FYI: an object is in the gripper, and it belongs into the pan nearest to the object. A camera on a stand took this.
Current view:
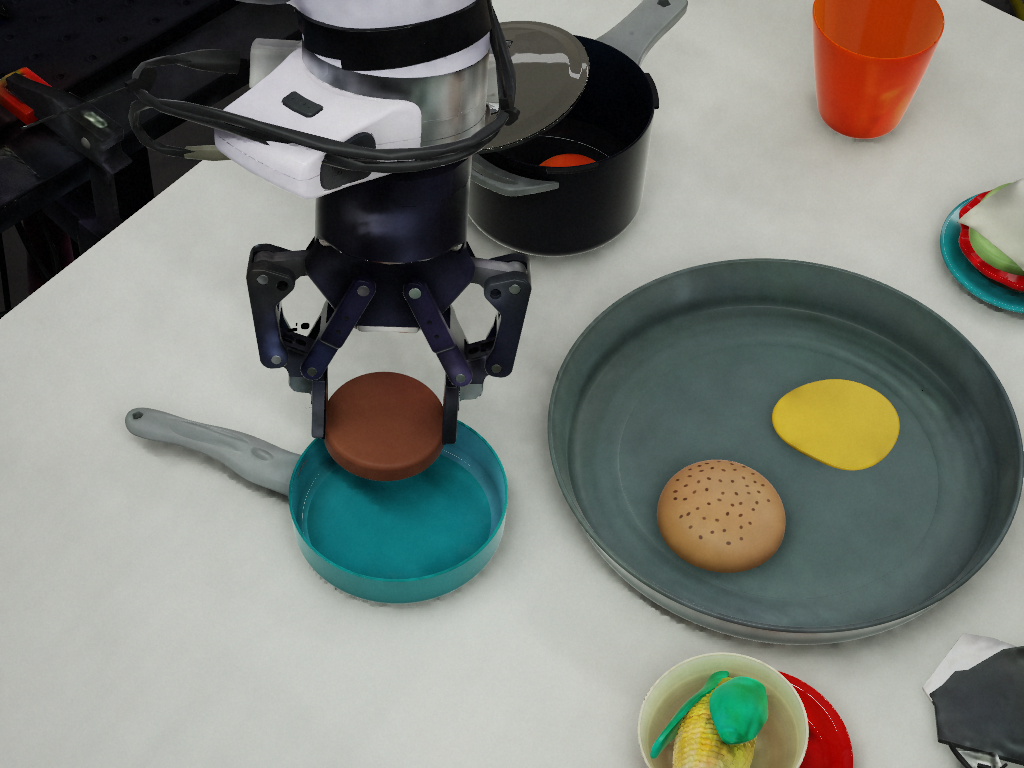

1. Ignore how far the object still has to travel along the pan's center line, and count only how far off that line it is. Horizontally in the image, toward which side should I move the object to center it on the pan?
The right.

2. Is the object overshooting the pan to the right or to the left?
left

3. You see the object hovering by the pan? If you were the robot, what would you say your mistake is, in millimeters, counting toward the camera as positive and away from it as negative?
-31.9 mm
